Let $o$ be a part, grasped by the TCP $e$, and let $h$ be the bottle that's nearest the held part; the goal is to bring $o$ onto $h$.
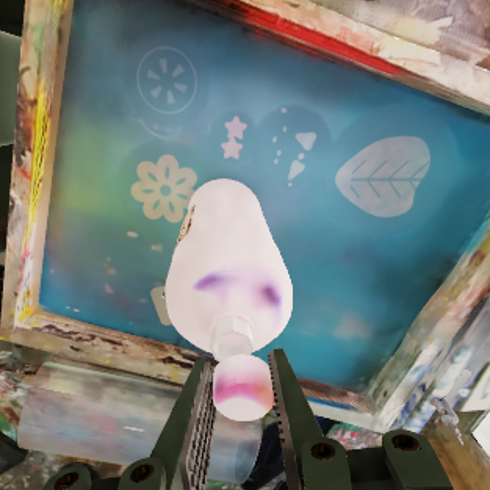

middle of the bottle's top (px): (231, 348)
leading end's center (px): (242, 375)
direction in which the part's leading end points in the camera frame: [-0.01, -0.44, 0.90]
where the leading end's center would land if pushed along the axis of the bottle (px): (240, 355)

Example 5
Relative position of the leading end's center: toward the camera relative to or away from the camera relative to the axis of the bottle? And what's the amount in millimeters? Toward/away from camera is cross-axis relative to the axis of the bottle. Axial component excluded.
away, 5 mm

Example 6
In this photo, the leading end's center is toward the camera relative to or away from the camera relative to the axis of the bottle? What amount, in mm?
away, 5 mm

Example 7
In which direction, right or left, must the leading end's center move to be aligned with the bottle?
left

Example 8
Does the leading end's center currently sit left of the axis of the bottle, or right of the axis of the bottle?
right

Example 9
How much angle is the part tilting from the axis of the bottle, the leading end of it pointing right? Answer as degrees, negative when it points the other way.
0.4
